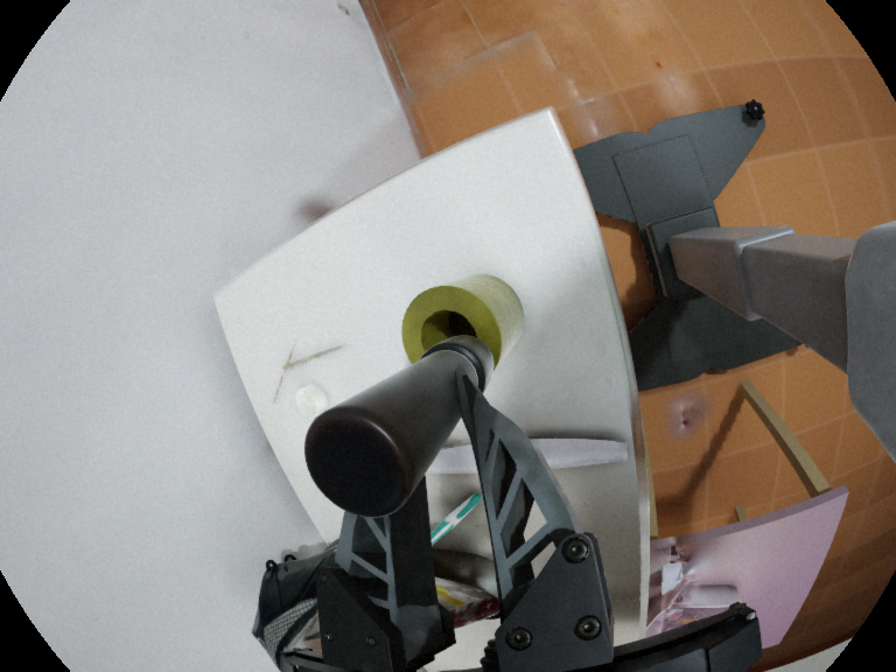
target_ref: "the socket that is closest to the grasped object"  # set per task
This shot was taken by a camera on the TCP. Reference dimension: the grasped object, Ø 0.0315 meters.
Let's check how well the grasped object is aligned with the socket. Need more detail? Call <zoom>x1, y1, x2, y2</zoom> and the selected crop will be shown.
<zoom>300, 240, 580, 520</zoom>
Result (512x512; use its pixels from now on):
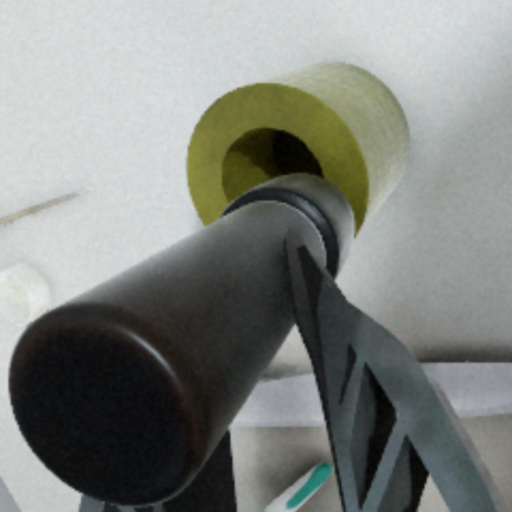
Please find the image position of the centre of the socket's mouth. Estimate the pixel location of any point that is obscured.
x=271, y=182
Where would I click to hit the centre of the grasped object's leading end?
x=302, y=225
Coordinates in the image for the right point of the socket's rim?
x=325, y=189
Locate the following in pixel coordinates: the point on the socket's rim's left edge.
x=221, y=176
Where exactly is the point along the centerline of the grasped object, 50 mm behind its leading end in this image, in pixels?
x=256, y=269
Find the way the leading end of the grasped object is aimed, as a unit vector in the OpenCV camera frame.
[0.24, -0.11, 0.96]
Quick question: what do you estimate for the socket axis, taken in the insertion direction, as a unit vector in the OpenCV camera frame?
[0.40, -0.27, 0.88]
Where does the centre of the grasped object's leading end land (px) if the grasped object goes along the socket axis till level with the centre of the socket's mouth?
x=308, y=220
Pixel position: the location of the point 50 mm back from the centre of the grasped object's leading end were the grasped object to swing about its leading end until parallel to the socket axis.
x=221, y=302
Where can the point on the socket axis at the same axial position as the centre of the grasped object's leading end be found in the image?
x=264, y=187
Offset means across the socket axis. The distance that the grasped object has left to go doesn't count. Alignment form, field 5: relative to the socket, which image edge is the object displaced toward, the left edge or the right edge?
Right edge
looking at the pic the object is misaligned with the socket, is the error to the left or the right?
to the right
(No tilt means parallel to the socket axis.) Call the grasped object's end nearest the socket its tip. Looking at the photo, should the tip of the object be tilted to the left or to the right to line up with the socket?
To the right.
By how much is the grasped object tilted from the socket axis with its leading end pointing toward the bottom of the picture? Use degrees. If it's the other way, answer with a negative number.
10
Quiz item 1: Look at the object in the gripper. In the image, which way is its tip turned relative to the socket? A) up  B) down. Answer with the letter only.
B
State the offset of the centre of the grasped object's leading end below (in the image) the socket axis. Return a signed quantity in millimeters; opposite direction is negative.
10.0
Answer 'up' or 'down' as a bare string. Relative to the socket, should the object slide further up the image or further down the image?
up
